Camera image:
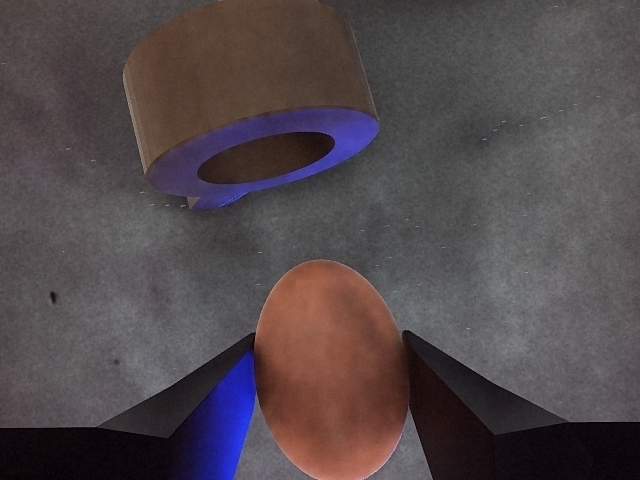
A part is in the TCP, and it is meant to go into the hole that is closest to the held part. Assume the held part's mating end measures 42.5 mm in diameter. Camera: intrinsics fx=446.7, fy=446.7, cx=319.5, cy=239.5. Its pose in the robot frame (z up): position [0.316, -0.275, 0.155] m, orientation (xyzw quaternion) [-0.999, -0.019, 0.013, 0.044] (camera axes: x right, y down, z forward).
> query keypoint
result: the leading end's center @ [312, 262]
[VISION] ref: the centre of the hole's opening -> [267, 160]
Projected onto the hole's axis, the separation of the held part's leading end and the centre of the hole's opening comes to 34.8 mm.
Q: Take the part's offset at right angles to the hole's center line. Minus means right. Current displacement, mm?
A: -5.6 mm
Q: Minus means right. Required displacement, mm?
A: 5.6 mm
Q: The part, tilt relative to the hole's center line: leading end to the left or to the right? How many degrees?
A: 5° right
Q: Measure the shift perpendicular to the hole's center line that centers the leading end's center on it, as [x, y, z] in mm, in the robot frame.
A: [-5.4, -1.7, -0.2]
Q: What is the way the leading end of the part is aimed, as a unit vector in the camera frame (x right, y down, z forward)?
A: [-0.17, -0.92, 0.35]
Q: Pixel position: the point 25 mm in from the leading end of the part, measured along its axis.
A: [326, 343]
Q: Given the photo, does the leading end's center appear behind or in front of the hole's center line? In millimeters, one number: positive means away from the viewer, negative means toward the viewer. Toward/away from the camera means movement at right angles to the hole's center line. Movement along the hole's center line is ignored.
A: -0.4
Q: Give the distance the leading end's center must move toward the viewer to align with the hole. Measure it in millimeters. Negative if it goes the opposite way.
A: -0.4
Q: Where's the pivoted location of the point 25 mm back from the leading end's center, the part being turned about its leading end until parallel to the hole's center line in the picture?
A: [334, 341]
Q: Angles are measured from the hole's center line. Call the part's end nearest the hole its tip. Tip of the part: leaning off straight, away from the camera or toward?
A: Away
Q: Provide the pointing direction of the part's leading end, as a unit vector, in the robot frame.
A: [-0.21, 0.94, -0.26]
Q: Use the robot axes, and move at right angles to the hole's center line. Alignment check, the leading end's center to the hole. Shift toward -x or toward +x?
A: -x
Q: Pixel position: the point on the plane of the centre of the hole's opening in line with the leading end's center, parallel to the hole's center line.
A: [284, 156]
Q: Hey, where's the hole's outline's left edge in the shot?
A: [199, 178]
